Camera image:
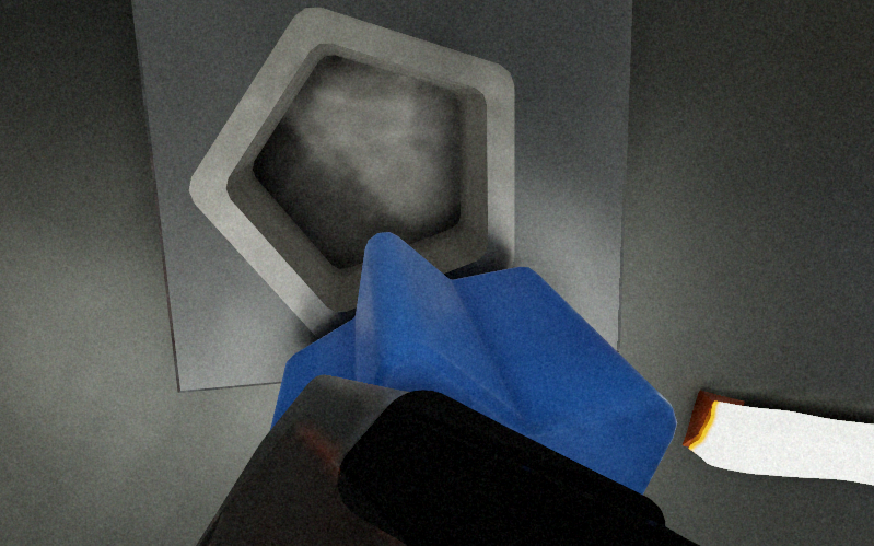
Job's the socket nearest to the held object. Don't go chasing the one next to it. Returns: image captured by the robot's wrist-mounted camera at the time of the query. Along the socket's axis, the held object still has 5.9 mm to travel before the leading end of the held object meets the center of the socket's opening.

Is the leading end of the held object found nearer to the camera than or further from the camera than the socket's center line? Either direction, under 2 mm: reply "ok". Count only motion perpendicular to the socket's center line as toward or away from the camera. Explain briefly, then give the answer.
Leading end at (426, 356), socket at (372, 181)
Gap along the axis ≈ 5.9 mm
Pushed straight in, it lands at (421, 340)
Its miss has a component of 166.6 px further from the camera
Scale that way ≈ 5.74 px/mm
Offset = 166.6 / 5.74 = 29.0 mm
Answer: Further

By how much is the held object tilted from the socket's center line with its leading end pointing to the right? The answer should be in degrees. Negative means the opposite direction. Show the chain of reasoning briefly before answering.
Leading end at (426, 356)
10 mm back along its center line: (435, 388)
If it were straight, that would be at (435, 388)
The difference has a component of 0.3 px to the left
At about 6.95 px/mm, that's 0.3 / 6.95 = 0.0 mm
Its tail end leans asin(0.0 / 10) = 0° that way
Answer: 0

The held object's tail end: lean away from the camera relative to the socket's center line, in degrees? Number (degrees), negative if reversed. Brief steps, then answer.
Leading end at (426, 356)
10 mm back along its center line: (435, 388)
If it were straight, that would be at (435, 388)
The difference has a component of 0.7 px further from the camera
At about 6.31 px/mm, that's 0.7 / 6.31 = 0.1 mm
Its tail end leans asin(0.1 / 10) = 1° that way, so its leading end points nearer to the camera
Answer: 1

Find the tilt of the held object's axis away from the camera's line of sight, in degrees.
28 degrees

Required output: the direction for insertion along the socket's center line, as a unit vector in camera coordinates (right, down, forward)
[-0.13, -0.17, 0.98]

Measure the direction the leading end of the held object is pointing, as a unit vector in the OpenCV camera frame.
[-0.13, -0.19, 0.97]

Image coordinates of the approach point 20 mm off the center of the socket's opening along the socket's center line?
(378, 204)

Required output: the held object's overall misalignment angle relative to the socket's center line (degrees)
1 degree
